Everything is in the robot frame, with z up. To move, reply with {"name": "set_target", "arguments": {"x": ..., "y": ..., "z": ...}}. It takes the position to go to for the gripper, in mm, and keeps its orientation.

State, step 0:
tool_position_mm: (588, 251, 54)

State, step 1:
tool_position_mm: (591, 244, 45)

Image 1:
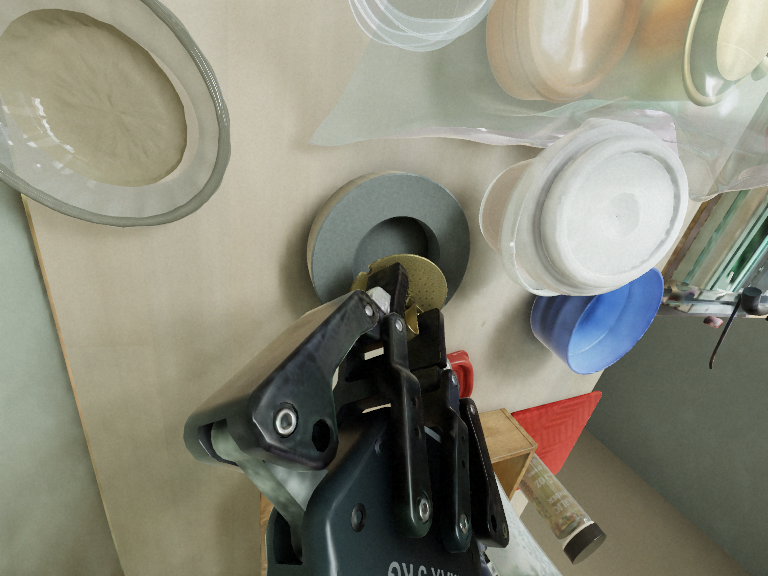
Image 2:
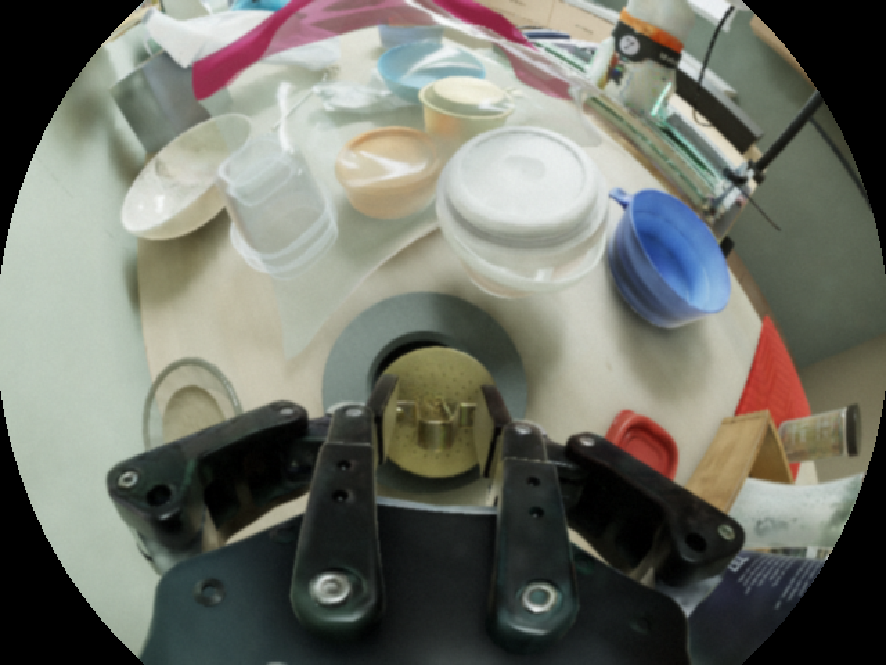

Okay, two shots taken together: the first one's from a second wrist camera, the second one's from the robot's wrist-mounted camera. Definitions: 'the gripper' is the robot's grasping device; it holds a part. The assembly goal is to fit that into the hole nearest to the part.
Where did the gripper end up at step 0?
(588, 251, 54)

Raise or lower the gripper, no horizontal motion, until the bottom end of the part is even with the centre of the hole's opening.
{"name": "set_target", "arguments": {"x": 591, "y": 244, "z": 27}}
